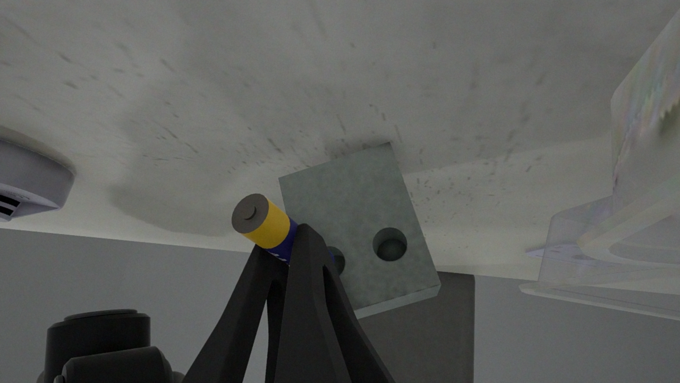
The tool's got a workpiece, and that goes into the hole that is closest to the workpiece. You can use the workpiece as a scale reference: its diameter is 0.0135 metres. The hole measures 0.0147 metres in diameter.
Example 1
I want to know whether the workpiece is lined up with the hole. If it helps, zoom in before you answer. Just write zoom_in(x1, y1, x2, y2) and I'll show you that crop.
zoom_in(230, 170, 370, 310)
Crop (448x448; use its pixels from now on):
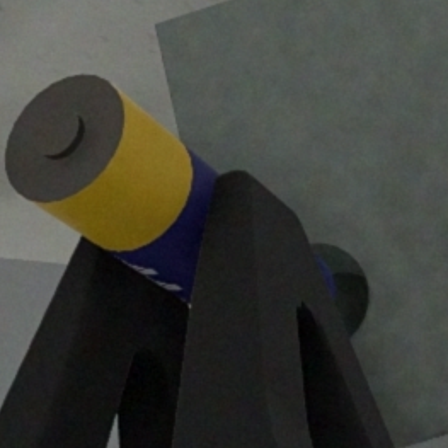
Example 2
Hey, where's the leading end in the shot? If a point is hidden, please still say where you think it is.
(286, 300)
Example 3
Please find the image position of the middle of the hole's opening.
(314, 297)
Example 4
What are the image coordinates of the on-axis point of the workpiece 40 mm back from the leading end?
(112, 172)
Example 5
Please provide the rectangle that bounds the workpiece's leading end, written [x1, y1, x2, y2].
[238, 249, 336, 354]
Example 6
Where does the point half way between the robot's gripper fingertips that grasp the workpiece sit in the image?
(194, 209)
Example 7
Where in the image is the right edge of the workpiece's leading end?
(336, 294)
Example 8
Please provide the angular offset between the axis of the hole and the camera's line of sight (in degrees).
16 deg
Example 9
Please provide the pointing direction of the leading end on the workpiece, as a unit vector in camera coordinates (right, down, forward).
[0.40, 0.47, 0.79]
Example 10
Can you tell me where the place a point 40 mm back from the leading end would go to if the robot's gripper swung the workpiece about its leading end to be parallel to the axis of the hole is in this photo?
(192, 226)
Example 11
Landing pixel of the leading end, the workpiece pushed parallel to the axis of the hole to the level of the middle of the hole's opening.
(304, 314)
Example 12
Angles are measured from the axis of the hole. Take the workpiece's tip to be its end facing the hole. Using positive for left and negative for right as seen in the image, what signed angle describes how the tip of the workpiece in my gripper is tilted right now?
-13°
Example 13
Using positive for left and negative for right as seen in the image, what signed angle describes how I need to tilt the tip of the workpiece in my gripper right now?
13°
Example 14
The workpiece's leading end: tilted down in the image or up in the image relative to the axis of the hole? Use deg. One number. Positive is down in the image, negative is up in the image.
9
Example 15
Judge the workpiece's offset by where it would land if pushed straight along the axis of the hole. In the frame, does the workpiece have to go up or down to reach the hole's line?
It has to go up in the frame.
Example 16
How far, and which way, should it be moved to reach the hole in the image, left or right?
1.3 mm right
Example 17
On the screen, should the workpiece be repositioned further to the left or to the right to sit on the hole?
It should be repositioned further to the right.
